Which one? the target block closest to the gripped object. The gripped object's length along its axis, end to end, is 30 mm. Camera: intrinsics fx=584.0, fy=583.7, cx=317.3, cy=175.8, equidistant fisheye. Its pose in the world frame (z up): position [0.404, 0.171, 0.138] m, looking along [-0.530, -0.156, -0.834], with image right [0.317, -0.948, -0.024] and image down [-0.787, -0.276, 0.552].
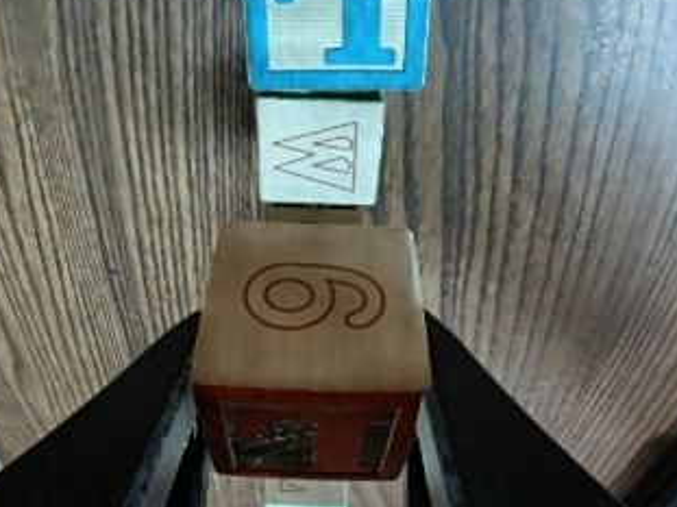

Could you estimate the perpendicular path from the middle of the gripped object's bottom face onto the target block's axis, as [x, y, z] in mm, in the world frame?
[-3.6, -0.9, 0.0]
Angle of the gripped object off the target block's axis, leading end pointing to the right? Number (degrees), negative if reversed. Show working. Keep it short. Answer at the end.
Leading end at (313, 284)
20 mm back along its center line: (310, 385)
If it were straight, that would be at (309, 379)
The difference has a component of 0.8 px to the right
At about 6.84 px/mm, that's 0.8 / 6.84 = 0.1 mm
Its back end leans asin(0.1 / 20) = 0° that way
Final answer: 0
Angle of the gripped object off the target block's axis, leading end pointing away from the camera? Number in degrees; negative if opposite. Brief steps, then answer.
Leading end at (313, 284)
20 mm back along its center line: (310, 385)
If it were straight, that would be at (309, 379)
The difference has a component of 6.8 px further from the camera
At about 3.96 px/mm, that's 6.8 / 3.96 = 1.7 mm
Its back end leans asin(1.7 / 20) = 5° that way, so its leading end points nearer to the camera
Final answer: -5
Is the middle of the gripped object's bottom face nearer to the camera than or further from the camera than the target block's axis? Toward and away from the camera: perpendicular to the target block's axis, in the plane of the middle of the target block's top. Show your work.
Leading end at (313, 284), target block at (318, 155)
Gap along the axis ≈ 48.0 mm
Pushed straight on, it lands at (319, 142)
Its miss has a component of 13.3 px nearer to the camera
Scale that way ≈ 3.6 px/mm
Offset = 13.3 / 3.6 = 3.7 mm
Final answer: Nearer
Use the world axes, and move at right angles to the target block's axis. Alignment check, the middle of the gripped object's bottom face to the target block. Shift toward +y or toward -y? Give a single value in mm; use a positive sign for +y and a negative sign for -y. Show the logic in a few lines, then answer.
Move to the right ≈ -0.1 mm, along [0.28, -0.96, 0.00]
Move further from the camera ≈ 3.7 mm, along [-0.96, -0.28, 0.00]
y: -0.1 × -0.96 + 3.7 × -0.28 = -0.9 mm
Final answer: -0.9
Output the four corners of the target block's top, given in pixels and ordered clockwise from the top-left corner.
(254, 97), (386, 101), (375, 207), (258, 203)
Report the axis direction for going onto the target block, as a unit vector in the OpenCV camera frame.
[0.02, -0.55, 0.83]
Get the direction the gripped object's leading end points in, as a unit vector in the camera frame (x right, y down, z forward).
[0.02, -0.62, 0.78]
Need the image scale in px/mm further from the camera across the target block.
3.6
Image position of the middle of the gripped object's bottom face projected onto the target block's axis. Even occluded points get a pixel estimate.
(312, 299)
